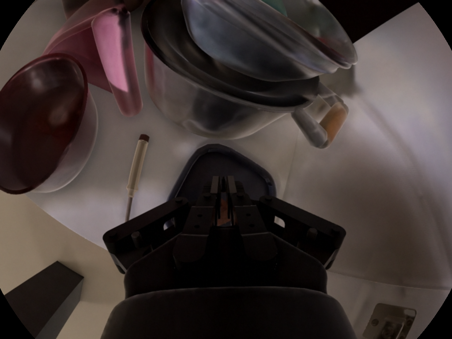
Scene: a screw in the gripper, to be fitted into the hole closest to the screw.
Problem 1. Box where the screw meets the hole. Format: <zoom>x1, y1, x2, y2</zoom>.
<zoom>190, 150, 290, 250</zoom>
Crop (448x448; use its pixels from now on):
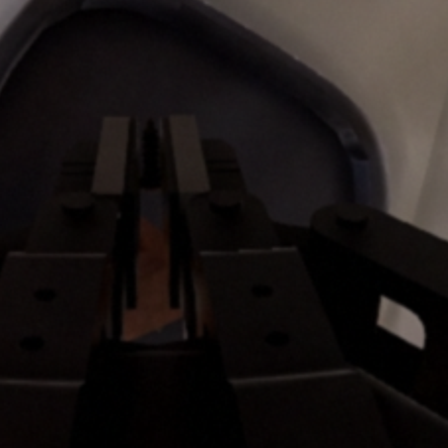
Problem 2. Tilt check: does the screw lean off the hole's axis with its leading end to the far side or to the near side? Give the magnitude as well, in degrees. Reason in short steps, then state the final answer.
If it were straight, the screw would be seen about 59° from end-on
It's seen about 74° from end-on
Its rear end leans 74 - 59 = 15° to the far side, so its leading end points to the near side
So: near side, 15°
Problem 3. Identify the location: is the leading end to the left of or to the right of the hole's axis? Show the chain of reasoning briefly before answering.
Leading end at (151, 188), hole at (136, 243)
Gap along the axis ≈ 15.7 mm
Pushed straight in, it lands at (151, 250)
Its miss has a component of 14.6 px right
Scale that way ≈ 4.62 px/mm
Offset = 14.6 / 4.62 = 3.2 mm
So: right
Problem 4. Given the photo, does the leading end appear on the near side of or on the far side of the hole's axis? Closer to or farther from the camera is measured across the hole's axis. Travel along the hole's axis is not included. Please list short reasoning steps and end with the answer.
Leading end at (151, 188), hole at (136, 243)
Gap along the axis ≈ 15.7 mm
Pushed straight in, it lands at (151, 250)
Its miss has a component of 7.3 px to the near side
Scale that way ≈ 2.68 px/mm
Offset = 7.3 / 2.68 = 2.7 mm
So: near side
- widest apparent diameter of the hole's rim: 31 px
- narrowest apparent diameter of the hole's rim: 18 px
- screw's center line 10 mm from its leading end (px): (150, 140)
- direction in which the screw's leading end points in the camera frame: [0.01, 0.99, 0.15]
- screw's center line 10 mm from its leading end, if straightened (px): (151, 145)
